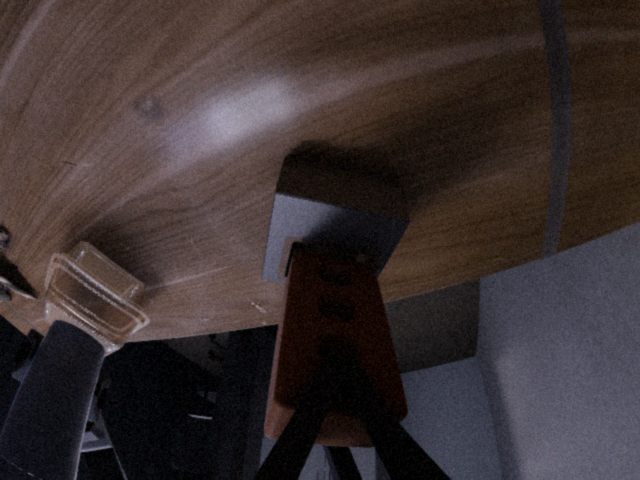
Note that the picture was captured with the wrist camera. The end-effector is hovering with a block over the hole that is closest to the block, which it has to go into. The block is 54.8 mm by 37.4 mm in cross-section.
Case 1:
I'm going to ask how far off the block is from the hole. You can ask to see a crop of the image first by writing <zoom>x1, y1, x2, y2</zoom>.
<zoom>180, 160, 490, 470</zoom>
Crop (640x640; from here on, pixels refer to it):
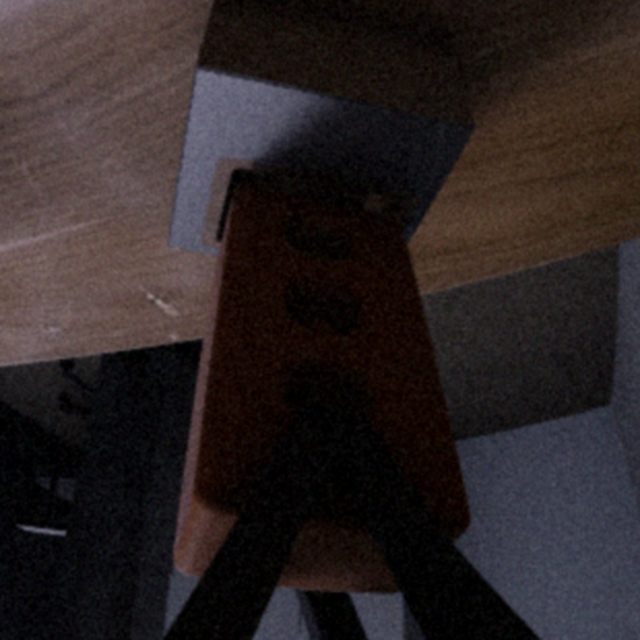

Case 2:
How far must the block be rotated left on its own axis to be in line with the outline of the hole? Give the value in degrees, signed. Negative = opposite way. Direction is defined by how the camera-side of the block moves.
0.8

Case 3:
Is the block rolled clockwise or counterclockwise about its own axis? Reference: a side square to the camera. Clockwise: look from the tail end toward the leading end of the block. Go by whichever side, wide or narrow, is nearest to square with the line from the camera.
clockwise

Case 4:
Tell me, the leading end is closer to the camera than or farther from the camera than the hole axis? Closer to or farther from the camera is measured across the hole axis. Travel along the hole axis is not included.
farther

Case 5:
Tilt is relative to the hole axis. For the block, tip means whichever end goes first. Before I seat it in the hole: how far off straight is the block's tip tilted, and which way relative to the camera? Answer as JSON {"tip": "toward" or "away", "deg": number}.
{"tip": "away", "deg": 14.3}

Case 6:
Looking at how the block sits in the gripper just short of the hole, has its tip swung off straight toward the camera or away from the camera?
Its tip has swung 14.3° away from the camera.

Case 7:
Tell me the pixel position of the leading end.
[306, 242]

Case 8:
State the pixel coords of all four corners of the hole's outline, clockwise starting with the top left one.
[233, 166], [403, 199], [365, 268], [214, 241]

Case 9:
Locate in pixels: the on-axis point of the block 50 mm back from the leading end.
[309, 352]

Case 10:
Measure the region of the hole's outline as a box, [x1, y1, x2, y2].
[214, 166, 403, 268]

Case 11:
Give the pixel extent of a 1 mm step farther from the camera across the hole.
2.0

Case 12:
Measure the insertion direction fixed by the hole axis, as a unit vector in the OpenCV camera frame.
[0.04, -0.69, 0.72]

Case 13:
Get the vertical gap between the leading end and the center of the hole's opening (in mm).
7 mm

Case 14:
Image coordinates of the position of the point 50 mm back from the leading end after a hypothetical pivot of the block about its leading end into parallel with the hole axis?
[302, 378]

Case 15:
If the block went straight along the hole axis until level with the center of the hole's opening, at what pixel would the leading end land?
[306, 225]

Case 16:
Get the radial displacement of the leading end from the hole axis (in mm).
2 mm
